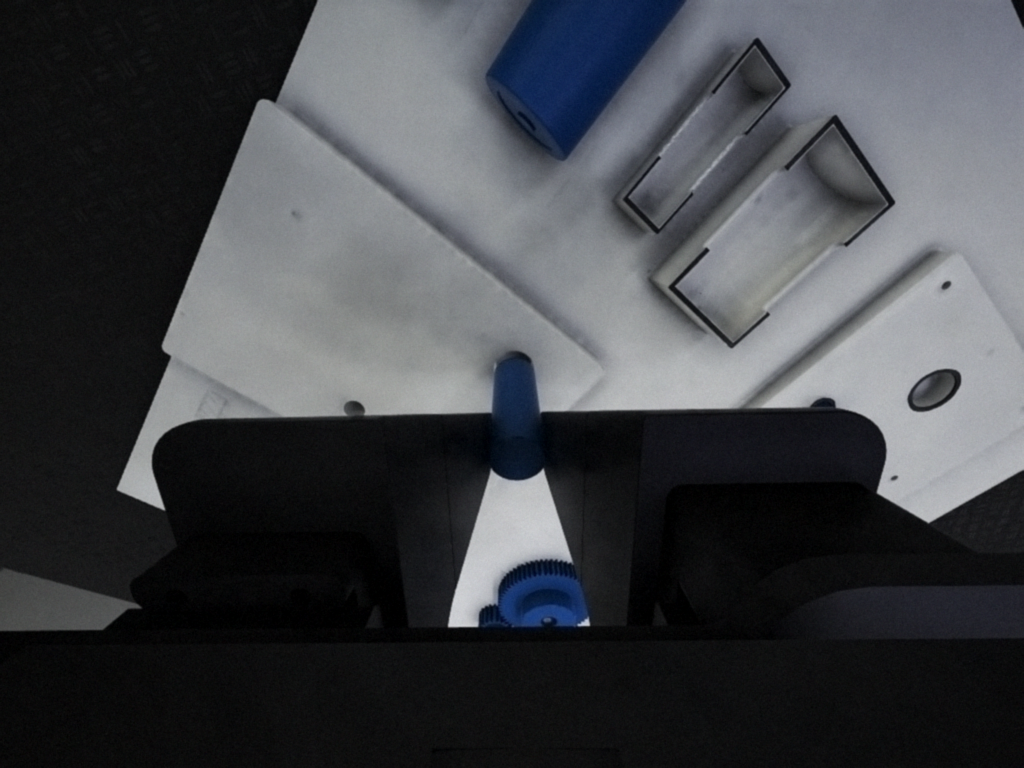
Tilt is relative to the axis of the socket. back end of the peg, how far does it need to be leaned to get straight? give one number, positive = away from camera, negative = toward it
-4°

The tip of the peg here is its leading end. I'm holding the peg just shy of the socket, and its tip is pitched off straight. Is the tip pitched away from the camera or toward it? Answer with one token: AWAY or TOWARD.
TOWARD

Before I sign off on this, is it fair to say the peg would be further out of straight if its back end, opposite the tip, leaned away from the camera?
Yes

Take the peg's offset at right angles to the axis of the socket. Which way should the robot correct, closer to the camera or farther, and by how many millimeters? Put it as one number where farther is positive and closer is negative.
+2 mm
